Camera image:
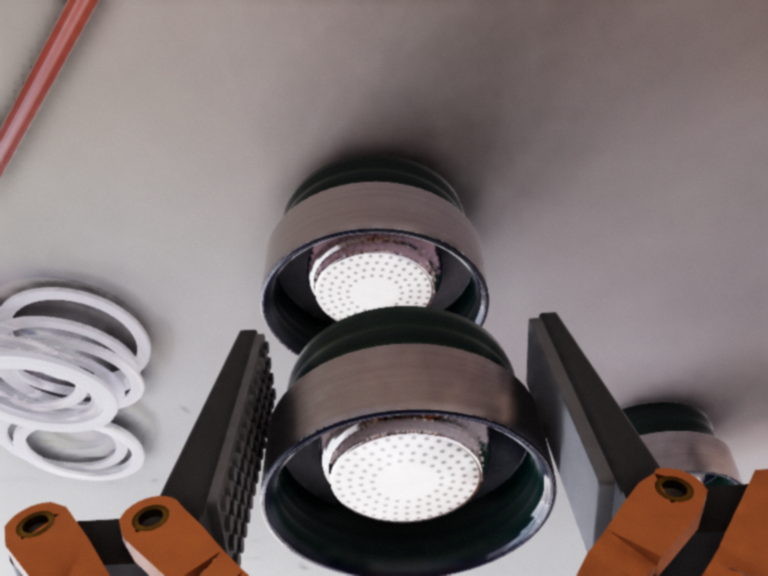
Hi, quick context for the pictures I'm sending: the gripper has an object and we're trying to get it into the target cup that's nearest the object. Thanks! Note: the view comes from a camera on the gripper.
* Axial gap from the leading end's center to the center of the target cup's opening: 28.0 mm
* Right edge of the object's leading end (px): (510, 382)
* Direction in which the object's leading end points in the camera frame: [-0.03, -0.64, 0.77]
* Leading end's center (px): (401, 386)
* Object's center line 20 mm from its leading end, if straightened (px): (403, 453)
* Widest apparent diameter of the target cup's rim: 217 px
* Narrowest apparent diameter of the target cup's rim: 138 px
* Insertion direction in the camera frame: [-0.02, -0.75, 0.66]
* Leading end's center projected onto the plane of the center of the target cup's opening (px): (397, 307)
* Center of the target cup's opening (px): (375, 311)
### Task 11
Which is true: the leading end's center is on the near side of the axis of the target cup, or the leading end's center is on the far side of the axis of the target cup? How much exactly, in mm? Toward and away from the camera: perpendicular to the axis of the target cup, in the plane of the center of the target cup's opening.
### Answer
Near side, 1.6 mm
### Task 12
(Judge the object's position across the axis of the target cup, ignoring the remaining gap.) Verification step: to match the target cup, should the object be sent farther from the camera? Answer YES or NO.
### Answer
YES
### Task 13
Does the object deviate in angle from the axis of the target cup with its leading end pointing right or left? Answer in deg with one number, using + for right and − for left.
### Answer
-1
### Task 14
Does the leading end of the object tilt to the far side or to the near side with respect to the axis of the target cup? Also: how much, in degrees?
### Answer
Far side, 9 degrees
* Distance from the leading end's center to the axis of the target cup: 7.0 mm
